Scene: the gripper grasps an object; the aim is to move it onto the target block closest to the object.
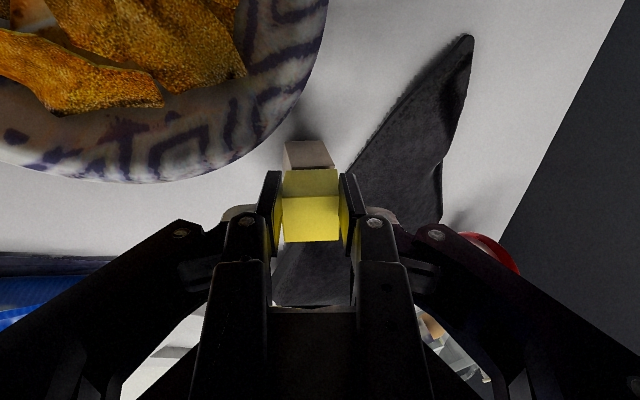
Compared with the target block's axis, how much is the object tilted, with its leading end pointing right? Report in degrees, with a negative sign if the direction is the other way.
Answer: 11
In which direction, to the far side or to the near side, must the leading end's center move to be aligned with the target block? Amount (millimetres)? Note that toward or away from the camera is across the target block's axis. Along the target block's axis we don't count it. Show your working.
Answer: Leading end at (312, 190), target block at (311, 180)
Gap along the axis ≈ 7.1 mm
Pushed straight on, it lands at (308, 183)
Its miss has a component of 1.2 px to the far side
Scale that way ≈ 1.2 px/mm
Offset = 1.2 / 1.2 = 1.0 mm
So: near side, 1.0 mm
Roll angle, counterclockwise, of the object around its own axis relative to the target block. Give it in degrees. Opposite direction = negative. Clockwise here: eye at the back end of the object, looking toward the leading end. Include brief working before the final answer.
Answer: Across its leading end, its midline runs from (287, 191) to (336, 190)
Matched to the target block, that would run from (286, 188) to (336, 193)
So it's rolled about 8° counterclockwise
So: 8
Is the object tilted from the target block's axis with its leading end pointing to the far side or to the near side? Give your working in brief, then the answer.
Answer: Leading end at (312, 190)
20 mm back along its center line: (312, 210)
If it were straight, that would be at (321, 214)
The difference has a component of 6.1 px to the near side
At about 1.21 px/mm, that's 6.1 / 1.21 = 5.0 mm
Its back end leans asin(5.0 / 20) = 14° that way, so its leading end points to the far side
So: far side
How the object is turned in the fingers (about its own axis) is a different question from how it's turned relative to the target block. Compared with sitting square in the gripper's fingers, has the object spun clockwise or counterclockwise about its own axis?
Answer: counterclockwise
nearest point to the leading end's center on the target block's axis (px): (315, 188)
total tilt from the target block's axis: 18°
